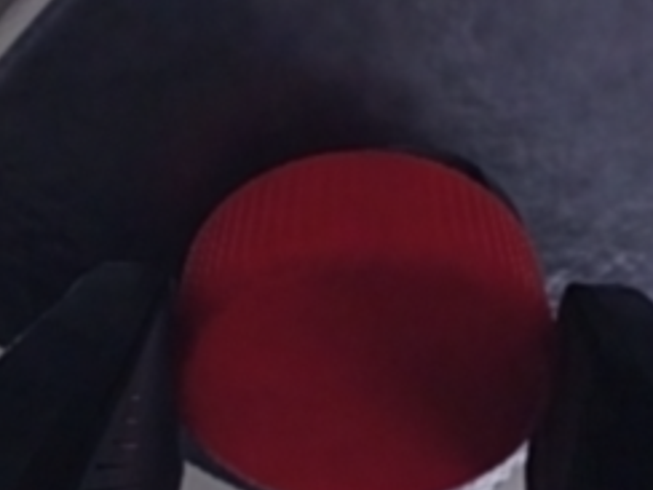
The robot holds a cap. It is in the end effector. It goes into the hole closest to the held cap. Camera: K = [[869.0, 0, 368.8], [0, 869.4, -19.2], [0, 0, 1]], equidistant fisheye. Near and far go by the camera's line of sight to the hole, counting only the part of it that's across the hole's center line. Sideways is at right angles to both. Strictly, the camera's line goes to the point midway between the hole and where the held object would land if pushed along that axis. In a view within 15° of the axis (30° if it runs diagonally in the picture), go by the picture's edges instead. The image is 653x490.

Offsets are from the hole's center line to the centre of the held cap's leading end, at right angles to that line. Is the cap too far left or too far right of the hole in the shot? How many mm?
Left, 1.7 mm
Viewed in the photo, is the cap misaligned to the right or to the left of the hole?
Left
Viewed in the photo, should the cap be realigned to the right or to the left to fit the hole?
Right
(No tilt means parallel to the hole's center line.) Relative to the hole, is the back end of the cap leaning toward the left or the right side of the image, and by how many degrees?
Toward the left side, 17 degrees
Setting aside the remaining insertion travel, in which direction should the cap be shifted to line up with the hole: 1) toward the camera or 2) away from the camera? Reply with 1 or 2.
2
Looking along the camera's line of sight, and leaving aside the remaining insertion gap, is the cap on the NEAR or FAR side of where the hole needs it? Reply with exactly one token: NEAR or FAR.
NEAR
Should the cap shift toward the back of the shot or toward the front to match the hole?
Toward the back
